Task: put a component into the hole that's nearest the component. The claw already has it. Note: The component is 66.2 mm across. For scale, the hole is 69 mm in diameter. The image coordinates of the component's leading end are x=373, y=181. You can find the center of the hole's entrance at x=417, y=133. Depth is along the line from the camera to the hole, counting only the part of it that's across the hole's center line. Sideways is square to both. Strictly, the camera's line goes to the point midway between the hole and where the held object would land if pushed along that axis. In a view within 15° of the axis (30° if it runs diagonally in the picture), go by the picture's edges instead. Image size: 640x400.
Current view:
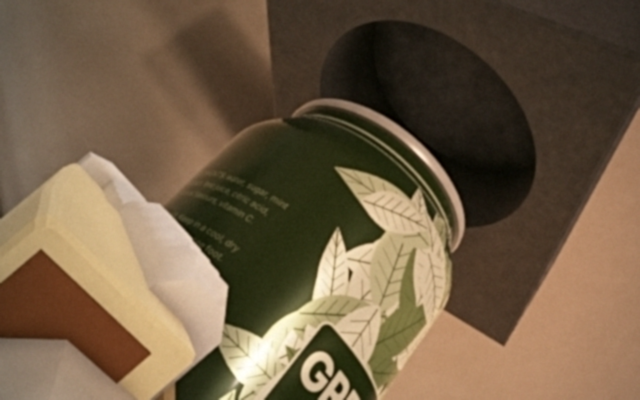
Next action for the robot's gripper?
Tilt the component's rear end 4.8 deg towards the camera, pivoting on its leading end. Then push it straight in.
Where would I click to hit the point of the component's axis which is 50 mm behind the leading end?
x=249, y=325
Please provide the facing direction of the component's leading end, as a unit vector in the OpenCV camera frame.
[0.60, -0.67, 0.44]
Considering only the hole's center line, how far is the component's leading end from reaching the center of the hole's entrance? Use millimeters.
22.8 mm
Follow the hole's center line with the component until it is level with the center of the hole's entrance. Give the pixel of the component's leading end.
x=417, y=133
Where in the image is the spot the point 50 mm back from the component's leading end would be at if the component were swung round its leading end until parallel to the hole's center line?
x=247, y=317
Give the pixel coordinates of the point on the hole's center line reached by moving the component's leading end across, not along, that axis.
x=372, y=182
